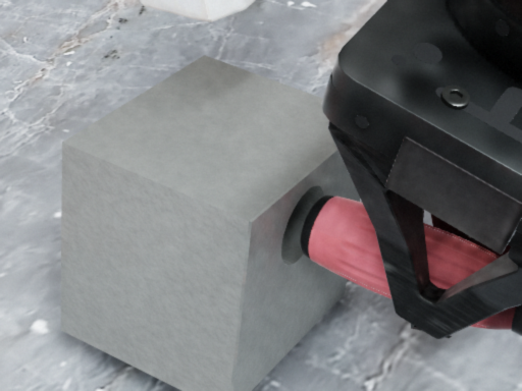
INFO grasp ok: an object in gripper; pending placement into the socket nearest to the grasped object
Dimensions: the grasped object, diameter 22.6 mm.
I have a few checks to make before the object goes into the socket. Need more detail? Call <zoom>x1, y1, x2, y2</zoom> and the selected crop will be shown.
<zoom>210, 90, 490, 370</zoom>
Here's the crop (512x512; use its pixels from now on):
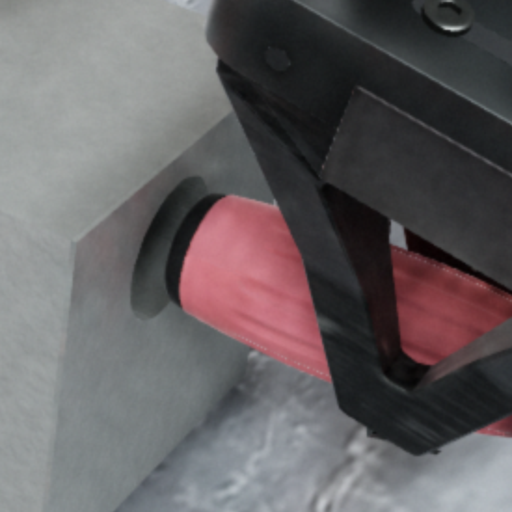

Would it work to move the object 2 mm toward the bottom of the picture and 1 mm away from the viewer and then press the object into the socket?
Yes. It's already straight, so go ahead.
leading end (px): [184, 244]
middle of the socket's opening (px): [170, 248]
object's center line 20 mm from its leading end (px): [300, 289]
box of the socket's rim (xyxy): [130, 175, 208, 320]
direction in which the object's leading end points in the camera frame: [-0.86, -0.34, 0.39]
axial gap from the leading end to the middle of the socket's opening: 2 mm
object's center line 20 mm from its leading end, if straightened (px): [299, 291]
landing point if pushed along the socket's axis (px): [171, 238]
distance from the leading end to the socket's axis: 2 mm
